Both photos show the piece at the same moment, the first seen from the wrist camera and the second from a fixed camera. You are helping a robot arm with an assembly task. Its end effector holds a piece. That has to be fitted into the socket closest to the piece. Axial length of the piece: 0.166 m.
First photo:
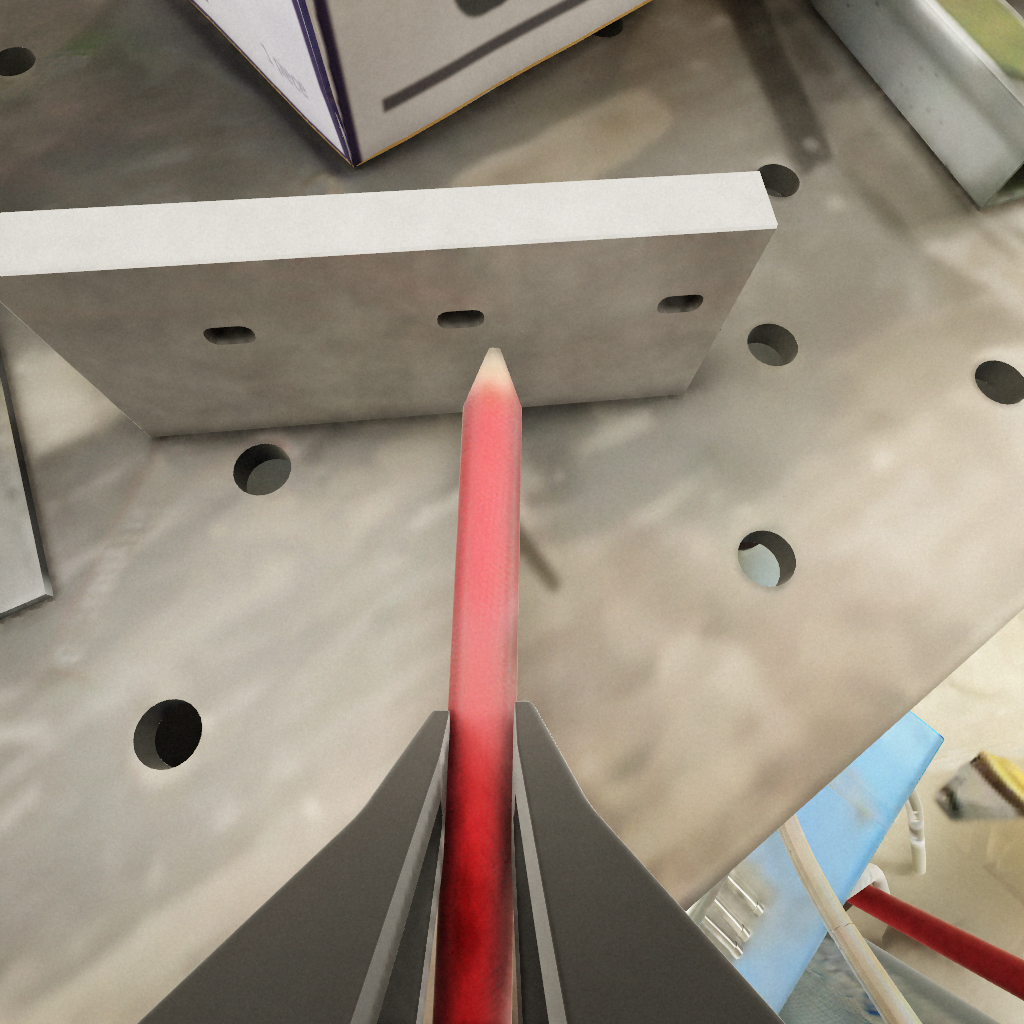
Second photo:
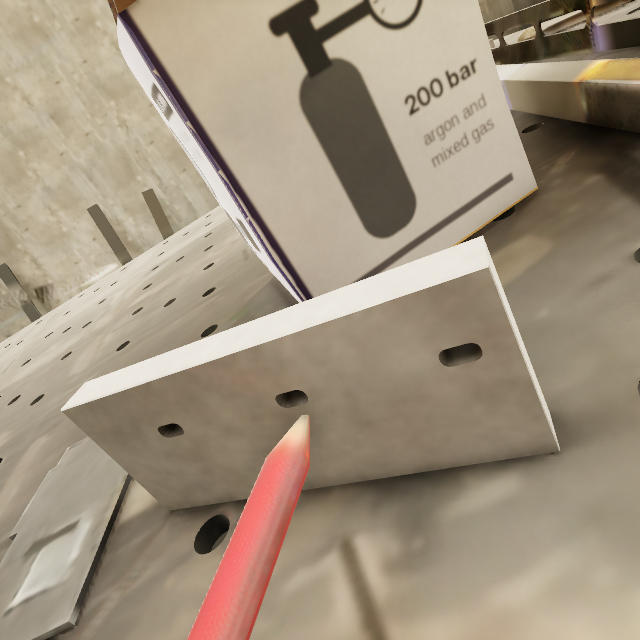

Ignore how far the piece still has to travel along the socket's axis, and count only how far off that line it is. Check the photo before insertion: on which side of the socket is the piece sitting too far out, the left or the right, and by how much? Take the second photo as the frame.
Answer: The right, 5 mm

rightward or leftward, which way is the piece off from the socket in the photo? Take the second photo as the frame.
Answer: rightward

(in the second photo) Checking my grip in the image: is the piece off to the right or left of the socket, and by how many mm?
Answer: Right, 5 mm

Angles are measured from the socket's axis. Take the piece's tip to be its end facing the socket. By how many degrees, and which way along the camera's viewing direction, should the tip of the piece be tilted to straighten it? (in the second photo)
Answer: 7° away from the camera

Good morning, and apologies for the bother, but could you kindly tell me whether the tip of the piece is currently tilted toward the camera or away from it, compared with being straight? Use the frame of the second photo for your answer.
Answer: Toward

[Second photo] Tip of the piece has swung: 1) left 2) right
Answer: 2

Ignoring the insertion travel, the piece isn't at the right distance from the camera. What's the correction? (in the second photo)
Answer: Move it farther from the camera.

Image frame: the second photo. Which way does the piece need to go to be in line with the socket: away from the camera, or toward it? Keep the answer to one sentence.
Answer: It needs to go away from the camera.
